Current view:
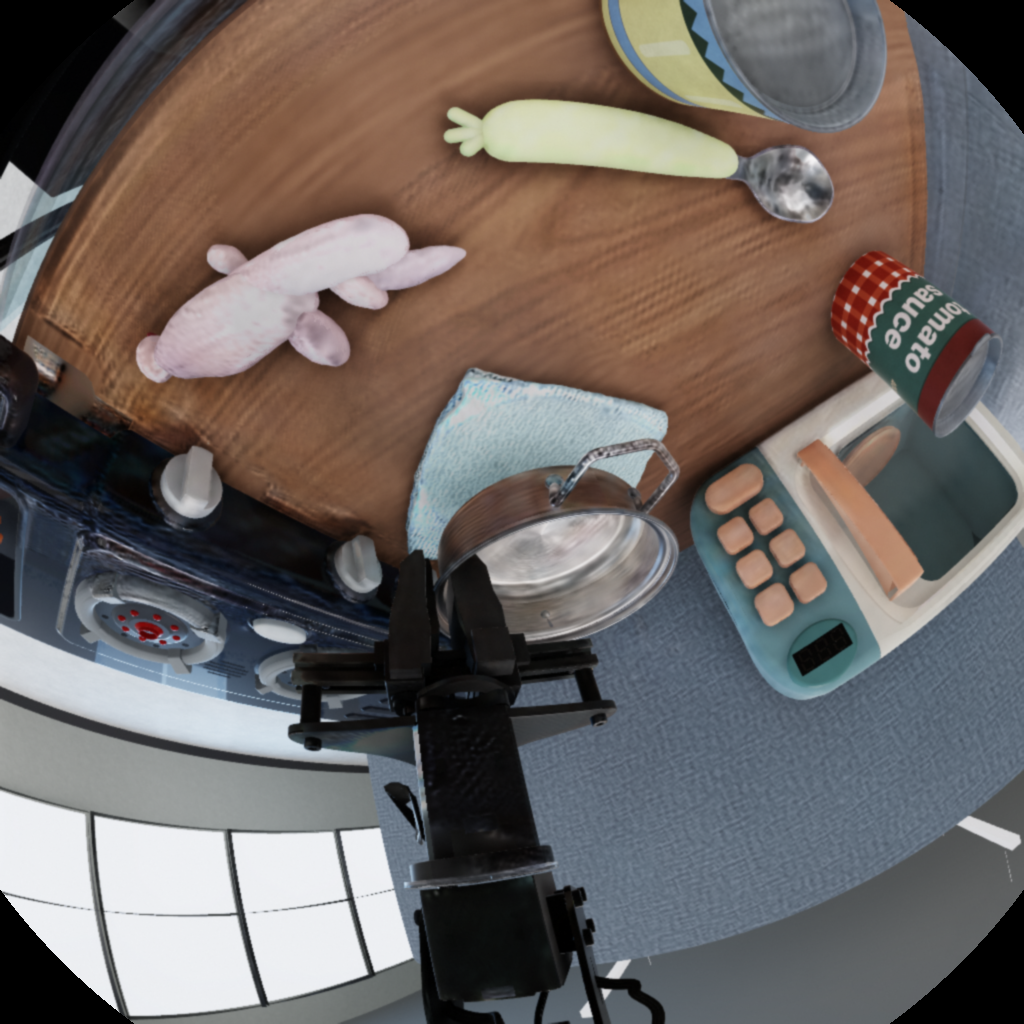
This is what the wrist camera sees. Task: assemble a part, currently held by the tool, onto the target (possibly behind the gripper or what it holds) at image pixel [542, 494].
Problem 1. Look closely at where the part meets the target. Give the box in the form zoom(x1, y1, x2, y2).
zoom(250, 190, 860, 800)
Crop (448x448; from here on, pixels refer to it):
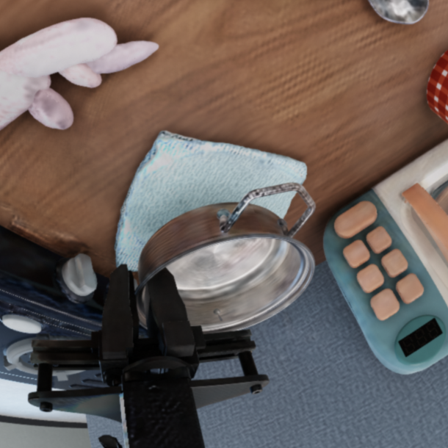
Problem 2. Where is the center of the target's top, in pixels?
(214, 223)
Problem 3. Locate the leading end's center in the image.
(213, 252)
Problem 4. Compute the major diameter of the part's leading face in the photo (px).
140
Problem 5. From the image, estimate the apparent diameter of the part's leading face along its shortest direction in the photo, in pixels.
83
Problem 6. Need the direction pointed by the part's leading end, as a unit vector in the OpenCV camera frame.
[-0.19, -0.75, 0.63]
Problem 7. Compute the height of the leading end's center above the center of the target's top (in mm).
33.1
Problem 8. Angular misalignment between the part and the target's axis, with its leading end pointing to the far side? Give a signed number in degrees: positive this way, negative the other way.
2
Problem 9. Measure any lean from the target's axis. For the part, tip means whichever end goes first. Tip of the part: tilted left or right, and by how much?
Right by 3°
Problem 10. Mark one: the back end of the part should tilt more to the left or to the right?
right
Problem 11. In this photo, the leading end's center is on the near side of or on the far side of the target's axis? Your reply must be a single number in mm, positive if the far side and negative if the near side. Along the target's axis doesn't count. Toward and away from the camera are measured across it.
-16.6
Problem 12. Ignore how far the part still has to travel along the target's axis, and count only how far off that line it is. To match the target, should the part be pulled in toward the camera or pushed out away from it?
Pushed out
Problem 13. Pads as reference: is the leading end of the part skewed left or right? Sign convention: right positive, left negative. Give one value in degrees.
-1
